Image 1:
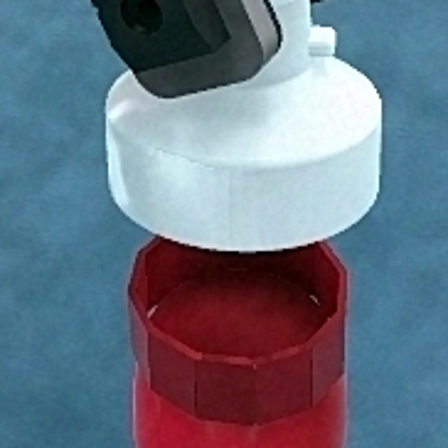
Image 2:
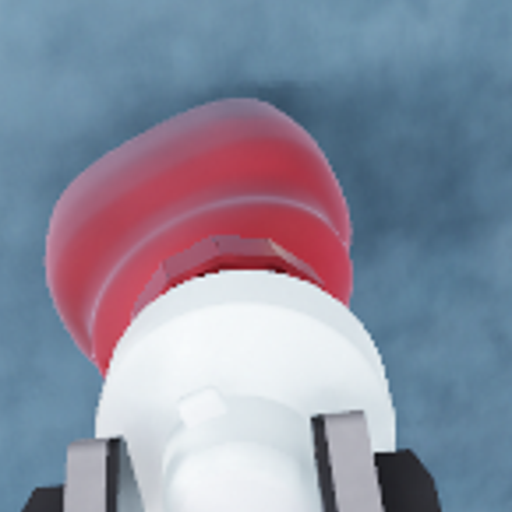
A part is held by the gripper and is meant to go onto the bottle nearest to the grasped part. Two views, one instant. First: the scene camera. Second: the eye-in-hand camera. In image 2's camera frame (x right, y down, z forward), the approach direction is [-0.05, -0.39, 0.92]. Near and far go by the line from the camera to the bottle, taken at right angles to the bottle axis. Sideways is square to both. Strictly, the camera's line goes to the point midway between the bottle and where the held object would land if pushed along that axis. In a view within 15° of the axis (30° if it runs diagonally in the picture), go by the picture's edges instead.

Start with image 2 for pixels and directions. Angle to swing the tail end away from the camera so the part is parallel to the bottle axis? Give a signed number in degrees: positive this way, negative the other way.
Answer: -1
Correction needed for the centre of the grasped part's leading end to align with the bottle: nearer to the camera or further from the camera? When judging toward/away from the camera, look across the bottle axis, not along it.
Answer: further
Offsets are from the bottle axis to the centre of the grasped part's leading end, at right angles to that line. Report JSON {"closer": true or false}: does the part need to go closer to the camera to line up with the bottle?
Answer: {"closer": false}
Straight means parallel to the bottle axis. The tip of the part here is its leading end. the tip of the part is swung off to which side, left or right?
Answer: right
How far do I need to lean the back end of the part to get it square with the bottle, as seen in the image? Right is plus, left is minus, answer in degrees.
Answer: 9°
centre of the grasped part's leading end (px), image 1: [242, 179]
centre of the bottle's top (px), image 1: [237, 280]
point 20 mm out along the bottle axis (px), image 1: [234, 184]
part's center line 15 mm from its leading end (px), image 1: [241, 93]
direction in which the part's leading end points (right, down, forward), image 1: [0.05, 0.94, 0.35]
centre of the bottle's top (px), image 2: [240, 359]
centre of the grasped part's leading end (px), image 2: [244, 400]
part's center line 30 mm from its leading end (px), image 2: [242, 500]
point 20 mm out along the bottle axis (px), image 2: [257, 402]
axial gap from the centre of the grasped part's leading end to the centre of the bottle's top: 19.8 mm
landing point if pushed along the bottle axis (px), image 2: [228, 358]
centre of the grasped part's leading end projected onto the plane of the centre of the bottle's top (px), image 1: [245, 274]
